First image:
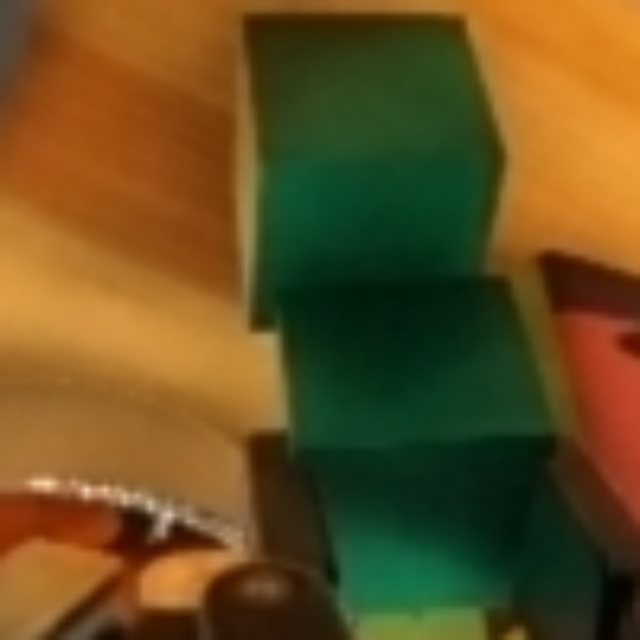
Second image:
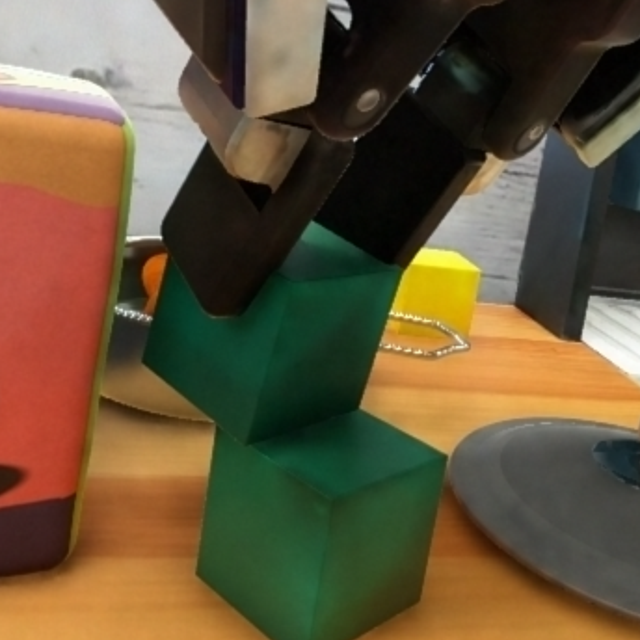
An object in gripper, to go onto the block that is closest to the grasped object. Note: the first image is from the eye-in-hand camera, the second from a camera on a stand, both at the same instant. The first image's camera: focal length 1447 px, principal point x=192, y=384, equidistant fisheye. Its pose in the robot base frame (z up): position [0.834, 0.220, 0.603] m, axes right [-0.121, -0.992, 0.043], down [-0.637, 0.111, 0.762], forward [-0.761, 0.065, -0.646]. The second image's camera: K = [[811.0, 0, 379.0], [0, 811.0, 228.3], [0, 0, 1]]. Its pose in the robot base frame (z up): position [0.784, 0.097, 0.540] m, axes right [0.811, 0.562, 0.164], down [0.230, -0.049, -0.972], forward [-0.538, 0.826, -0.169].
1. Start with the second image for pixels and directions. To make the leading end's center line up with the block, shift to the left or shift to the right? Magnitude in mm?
right, 16 mm
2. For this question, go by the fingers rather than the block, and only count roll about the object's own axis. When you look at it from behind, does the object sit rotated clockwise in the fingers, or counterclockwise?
counterclockwise
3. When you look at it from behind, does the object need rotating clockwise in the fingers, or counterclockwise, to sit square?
clockwise
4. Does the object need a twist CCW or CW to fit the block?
It needs a 4° twist CW.
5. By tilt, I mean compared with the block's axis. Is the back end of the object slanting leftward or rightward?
It slants rightward.
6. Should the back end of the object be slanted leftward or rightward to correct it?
It should be slanted leftward.
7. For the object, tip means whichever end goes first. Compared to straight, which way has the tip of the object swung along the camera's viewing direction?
Away from the camera
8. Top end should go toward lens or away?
away
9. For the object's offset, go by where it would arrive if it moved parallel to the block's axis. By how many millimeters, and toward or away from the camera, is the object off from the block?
10 mm away from the camera.
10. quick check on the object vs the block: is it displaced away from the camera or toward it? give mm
away from the camera, 10 mm
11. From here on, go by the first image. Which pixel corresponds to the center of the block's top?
x=373, y=250
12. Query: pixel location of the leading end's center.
x=391, y=369
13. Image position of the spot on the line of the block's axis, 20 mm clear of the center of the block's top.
x=396, y=376
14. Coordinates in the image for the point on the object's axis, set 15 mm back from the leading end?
x=406, y=448
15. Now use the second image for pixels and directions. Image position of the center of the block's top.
x=333, y=438
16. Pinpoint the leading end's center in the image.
x=252, y=387
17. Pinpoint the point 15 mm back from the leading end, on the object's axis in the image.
x=272, y=314
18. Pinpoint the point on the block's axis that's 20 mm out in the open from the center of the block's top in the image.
x=351, y=329
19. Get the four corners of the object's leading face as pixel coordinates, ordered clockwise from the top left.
x=139, y=363, x=258, y=340, x=359, y=410, x=244, y=448
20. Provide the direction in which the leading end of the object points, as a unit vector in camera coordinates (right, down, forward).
[-0.29, 0.92, 0.25]
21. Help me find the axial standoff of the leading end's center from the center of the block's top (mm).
3 mm
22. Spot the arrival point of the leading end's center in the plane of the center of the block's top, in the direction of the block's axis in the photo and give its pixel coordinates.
x=249, y=403
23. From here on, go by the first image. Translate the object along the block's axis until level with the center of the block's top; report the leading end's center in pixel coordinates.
x=387, y=351
